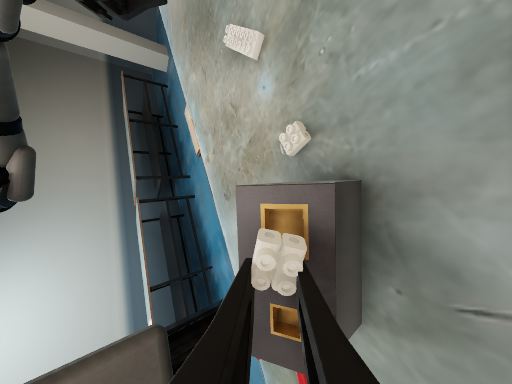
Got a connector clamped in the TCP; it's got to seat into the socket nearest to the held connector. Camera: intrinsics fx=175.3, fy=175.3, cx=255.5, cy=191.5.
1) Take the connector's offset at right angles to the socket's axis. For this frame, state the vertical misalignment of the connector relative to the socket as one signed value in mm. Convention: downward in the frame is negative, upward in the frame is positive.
-6 mm
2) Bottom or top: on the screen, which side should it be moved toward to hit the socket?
top
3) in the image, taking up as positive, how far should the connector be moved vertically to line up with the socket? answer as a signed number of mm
+6 mm
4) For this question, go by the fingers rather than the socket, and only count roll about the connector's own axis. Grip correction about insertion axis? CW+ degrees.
-15°
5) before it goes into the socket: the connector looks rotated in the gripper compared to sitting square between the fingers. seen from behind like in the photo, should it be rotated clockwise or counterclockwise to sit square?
counterclockwise
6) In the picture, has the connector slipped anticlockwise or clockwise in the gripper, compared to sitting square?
clockwise
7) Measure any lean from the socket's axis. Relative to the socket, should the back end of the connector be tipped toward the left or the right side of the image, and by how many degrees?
Toward the left side, 15 degrees
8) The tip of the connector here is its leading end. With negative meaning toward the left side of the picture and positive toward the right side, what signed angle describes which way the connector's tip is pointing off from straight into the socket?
-15°
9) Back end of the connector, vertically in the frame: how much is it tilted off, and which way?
14°, down
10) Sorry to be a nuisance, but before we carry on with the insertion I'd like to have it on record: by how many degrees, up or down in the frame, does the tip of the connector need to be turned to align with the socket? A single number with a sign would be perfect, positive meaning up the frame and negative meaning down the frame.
-14°
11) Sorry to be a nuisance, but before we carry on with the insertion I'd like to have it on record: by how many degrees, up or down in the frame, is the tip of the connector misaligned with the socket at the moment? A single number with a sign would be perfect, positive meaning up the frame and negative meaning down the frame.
+14°
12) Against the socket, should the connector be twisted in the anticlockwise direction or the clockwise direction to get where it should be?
anticlockwise
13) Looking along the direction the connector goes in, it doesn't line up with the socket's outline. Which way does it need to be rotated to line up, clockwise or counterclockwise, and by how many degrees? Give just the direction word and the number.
counterclockwise 16
